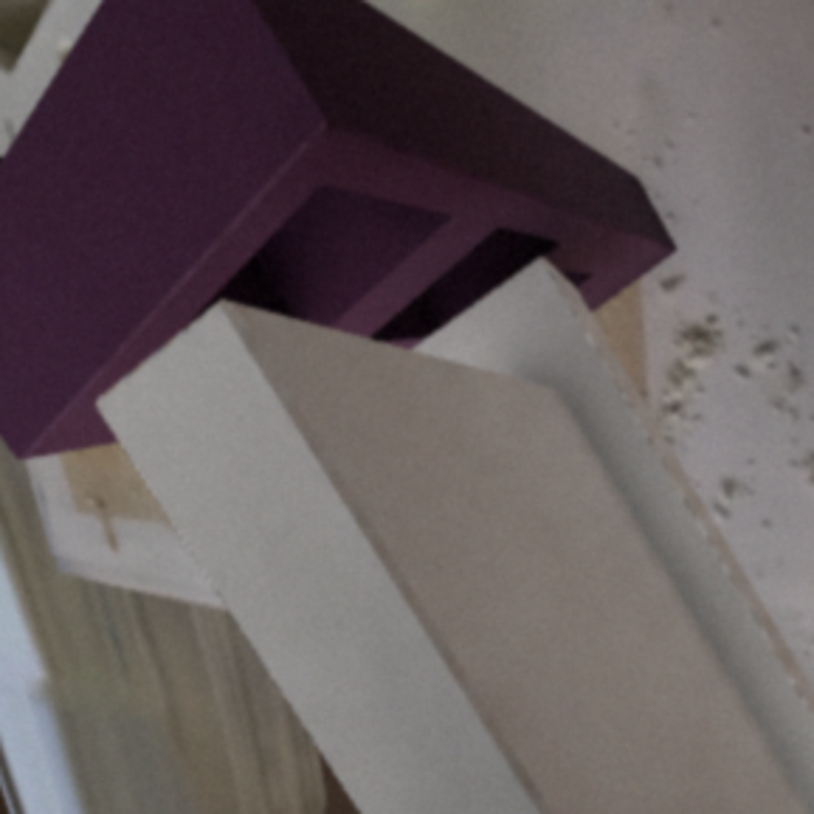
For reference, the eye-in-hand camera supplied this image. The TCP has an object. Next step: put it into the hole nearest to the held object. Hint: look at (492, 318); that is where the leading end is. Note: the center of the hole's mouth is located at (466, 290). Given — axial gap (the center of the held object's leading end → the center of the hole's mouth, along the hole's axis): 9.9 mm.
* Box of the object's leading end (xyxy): [397, 253, 575, 370]
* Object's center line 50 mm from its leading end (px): (583, 470)
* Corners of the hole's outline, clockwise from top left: (363, 342), (498, 226), (562, 242), (443, 337)
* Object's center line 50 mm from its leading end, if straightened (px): (584, 470)
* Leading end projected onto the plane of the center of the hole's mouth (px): (473, 287)

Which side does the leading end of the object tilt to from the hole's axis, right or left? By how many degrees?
Right, 0.3°

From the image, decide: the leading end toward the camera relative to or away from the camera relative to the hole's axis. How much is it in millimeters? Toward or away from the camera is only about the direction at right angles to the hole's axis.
Unclear from this view: somewhere between 5.0 mm toward and 6.0 mm away. I'd look again from closer, or from another side.

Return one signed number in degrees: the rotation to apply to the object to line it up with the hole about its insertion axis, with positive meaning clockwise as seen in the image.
-12.1
